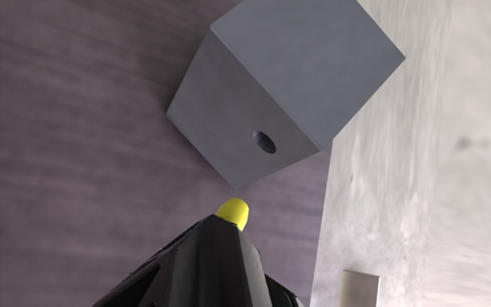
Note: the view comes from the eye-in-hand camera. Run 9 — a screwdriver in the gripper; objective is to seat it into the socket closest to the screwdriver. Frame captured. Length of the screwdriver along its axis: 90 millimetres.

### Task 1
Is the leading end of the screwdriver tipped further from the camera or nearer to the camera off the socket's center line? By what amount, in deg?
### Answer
26 degrees further

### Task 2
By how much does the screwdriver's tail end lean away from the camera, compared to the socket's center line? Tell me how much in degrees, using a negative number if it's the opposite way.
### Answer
-26

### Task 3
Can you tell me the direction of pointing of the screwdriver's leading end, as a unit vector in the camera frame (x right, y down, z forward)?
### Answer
[0.36, -0.54, 0.76]

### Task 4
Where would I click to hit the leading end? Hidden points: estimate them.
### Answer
[237, 206]

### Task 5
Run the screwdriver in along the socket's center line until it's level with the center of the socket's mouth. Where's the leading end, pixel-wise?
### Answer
[283, 159]

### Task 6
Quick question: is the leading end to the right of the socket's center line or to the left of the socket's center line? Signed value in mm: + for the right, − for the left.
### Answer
8

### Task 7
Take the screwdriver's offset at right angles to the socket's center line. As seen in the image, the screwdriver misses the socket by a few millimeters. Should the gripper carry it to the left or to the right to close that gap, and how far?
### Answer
To the left, 8 mm

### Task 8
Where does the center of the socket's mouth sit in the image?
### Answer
[264, 142]

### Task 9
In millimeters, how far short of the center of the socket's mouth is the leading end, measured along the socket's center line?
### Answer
21 mm
